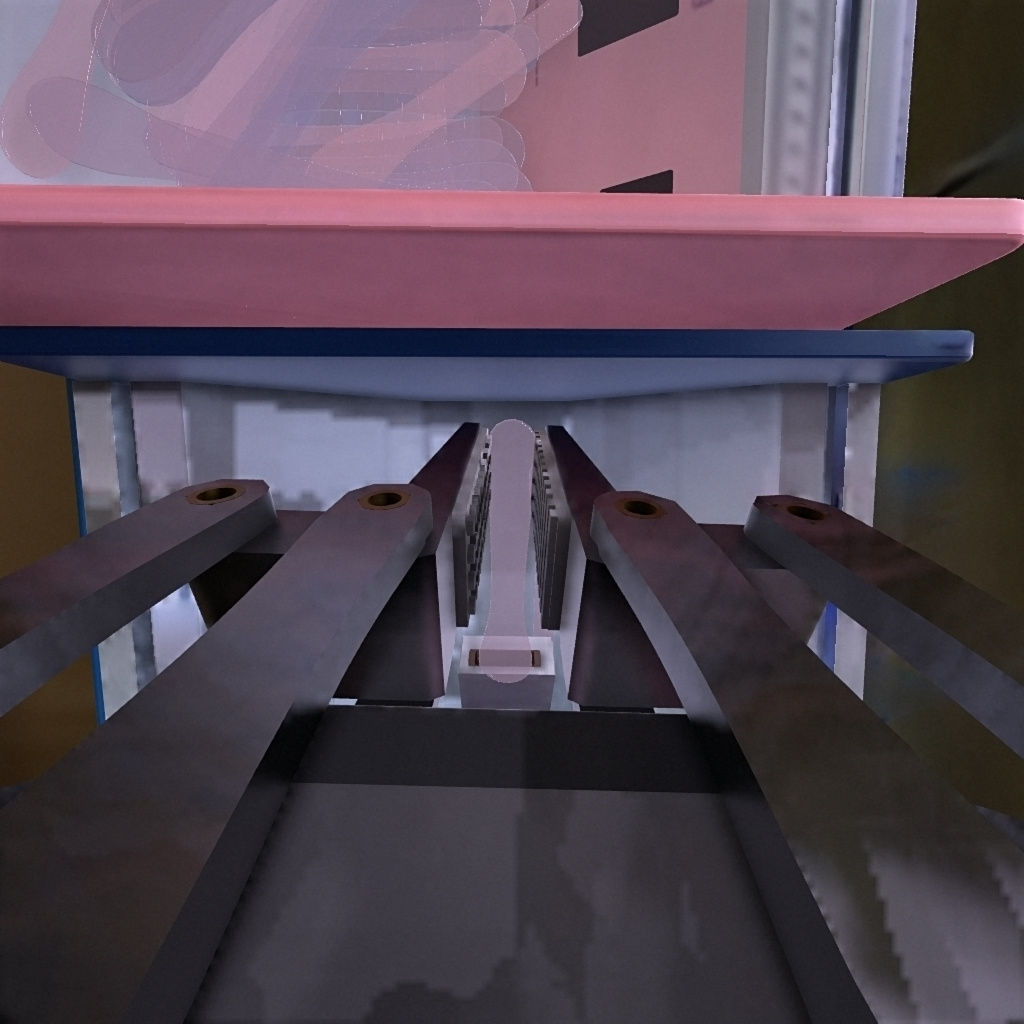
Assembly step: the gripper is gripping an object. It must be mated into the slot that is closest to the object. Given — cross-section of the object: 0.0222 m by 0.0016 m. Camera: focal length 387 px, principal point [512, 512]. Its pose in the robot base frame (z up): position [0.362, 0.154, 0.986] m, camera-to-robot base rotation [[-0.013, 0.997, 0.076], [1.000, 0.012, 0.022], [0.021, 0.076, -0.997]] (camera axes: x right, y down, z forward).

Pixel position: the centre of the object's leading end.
[504, 681]
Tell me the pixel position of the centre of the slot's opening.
[504, 657]
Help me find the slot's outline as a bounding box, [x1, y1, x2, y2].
[474, 650, 534, 665]
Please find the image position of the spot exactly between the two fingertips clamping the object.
[512, 469]
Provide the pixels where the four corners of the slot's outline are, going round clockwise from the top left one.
[475, 650], [534, 651], [534, 665], [474, 664]
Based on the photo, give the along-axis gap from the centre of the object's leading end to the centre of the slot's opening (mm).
1.4
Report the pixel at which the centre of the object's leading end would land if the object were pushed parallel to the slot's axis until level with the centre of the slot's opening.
[504, 683]
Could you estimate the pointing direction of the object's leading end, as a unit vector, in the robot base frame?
[0.85, -0.01, -0.53]
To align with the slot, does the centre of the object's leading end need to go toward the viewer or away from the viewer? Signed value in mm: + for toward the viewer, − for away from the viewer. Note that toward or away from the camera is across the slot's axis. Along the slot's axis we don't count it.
-12.4
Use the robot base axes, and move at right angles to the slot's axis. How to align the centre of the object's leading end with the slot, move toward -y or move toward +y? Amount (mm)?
0.1 mm +y
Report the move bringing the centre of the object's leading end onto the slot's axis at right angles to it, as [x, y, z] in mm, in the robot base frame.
[-6.6, 0.1, -10.5]
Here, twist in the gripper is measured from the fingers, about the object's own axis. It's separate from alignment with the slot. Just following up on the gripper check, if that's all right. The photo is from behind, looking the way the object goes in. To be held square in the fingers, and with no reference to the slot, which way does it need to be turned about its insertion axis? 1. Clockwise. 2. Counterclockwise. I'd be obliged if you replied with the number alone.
2
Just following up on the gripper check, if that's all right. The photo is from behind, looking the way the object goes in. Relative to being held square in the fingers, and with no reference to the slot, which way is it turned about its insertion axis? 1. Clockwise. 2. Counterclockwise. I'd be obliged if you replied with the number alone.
1
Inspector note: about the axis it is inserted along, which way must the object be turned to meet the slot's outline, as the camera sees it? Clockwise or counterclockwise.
counterclockwise
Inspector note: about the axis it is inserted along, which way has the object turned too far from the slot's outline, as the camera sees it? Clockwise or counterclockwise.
clockwise
